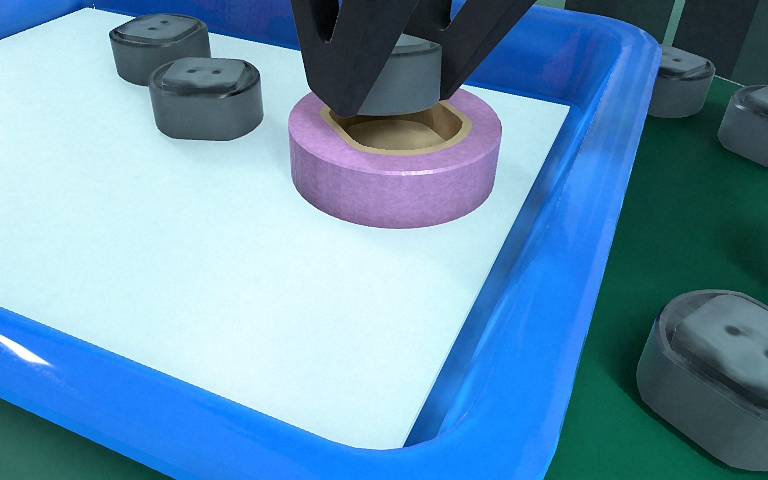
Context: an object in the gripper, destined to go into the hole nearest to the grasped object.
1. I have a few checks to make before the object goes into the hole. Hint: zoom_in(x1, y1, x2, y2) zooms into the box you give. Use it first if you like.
zoom_in(240, 0, 580, 340)
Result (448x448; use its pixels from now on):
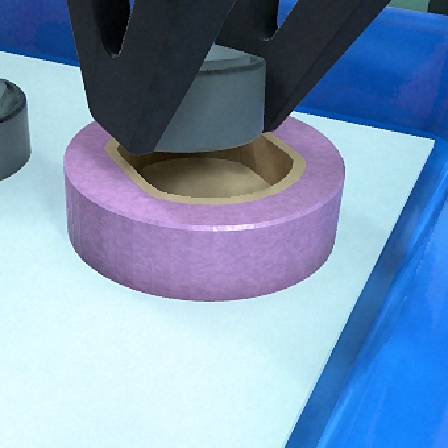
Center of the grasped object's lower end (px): (180, 134)
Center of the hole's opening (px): (204, 154)
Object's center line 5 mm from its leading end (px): (181, 104)
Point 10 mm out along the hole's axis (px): (207, 100)
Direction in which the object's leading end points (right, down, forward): [-0.01, 0.90, 0.43]
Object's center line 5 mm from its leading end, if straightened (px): (181, 106)
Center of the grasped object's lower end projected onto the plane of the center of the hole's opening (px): (180, 154)
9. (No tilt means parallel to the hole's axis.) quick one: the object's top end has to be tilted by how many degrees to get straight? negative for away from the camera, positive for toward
+11°
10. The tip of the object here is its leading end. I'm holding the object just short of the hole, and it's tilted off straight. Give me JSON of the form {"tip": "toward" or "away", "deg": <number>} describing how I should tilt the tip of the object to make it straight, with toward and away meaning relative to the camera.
{"tip": "away", "deg": 11}
